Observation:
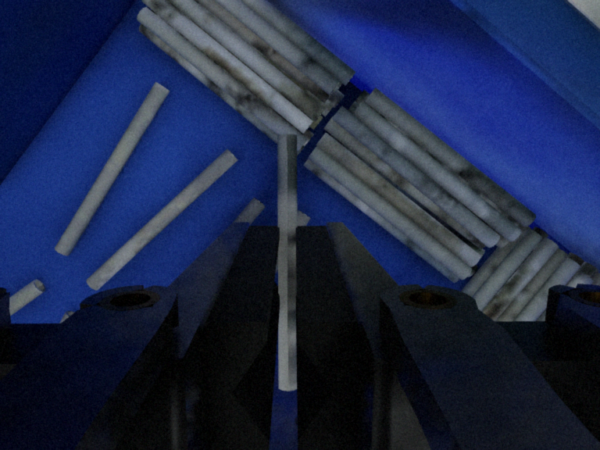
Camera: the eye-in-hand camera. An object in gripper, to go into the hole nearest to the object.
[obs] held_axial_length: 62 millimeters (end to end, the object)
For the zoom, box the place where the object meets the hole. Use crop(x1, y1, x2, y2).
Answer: crop(200, 250, 400, 450)
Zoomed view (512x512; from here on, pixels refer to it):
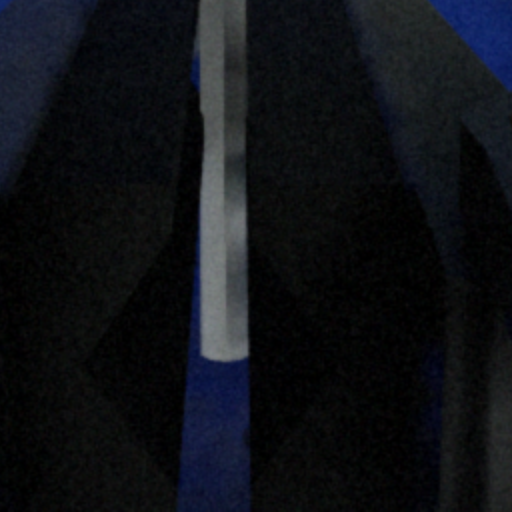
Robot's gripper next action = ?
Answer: Swing the object's tail end 4° to the near side, pivoting on its leading end. Shift the object 4.9 mm right and 4.4 mm to the near side. Then guide it straight in.
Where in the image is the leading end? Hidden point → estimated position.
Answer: (226, 352)
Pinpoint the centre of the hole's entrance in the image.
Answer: (280, 435)
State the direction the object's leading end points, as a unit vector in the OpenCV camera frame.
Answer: [0.01, 1.00, 0.03]
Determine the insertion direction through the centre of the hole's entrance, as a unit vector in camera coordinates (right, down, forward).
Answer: [0.03, 1.00, 0.09]
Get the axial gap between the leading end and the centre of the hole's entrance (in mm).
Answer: 6.4 mm
